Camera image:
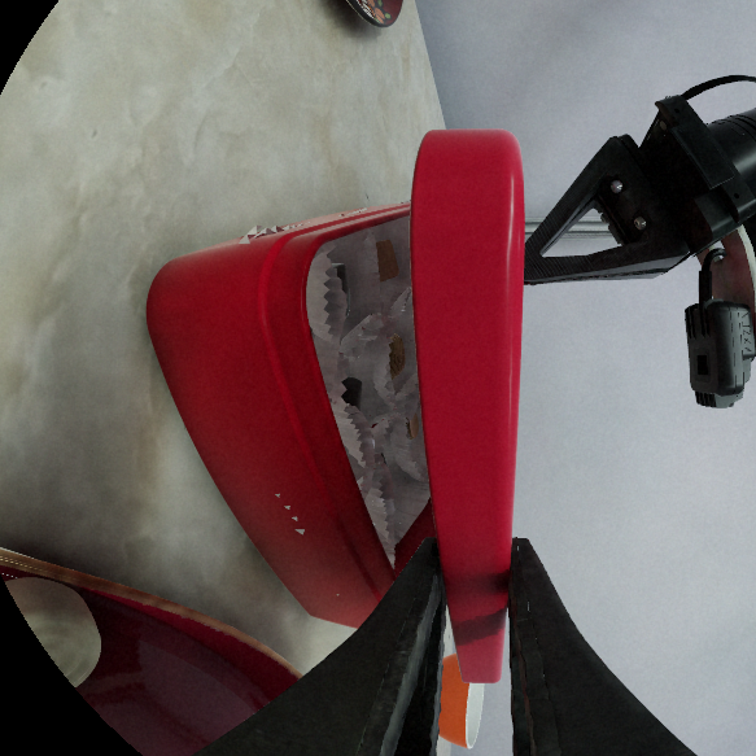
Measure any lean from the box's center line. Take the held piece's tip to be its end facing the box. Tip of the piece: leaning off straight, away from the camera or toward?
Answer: Toward
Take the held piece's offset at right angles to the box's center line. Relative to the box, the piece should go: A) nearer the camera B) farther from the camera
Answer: B
